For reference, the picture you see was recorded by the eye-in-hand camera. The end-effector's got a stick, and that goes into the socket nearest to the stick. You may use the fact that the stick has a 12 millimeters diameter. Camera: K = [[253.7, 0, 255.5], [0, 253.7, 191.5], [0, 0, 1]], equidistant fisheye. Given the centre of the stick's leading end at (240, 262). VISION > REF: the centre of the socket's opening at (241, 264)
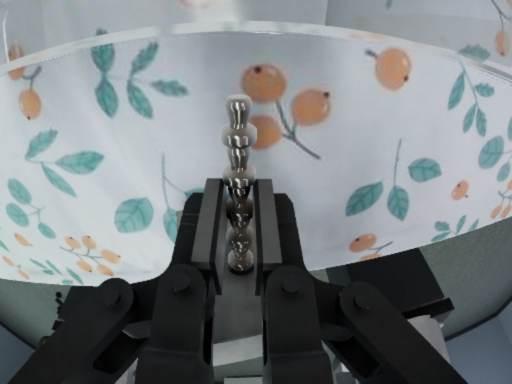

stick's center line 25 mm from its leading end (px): (239, 225)
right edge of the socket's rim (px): (255, 263)
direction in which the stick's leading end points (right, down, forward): [-0.03, 0.81, 0.59]
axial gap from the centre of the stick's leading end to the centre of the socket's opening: 3.1 mm
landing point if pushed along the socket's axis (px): (241, 266)
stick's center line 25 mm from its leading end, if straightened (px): (239, 225)

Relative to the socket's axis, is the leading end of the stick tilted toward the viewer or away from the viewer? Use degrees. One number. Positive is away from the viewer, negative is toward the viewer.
1
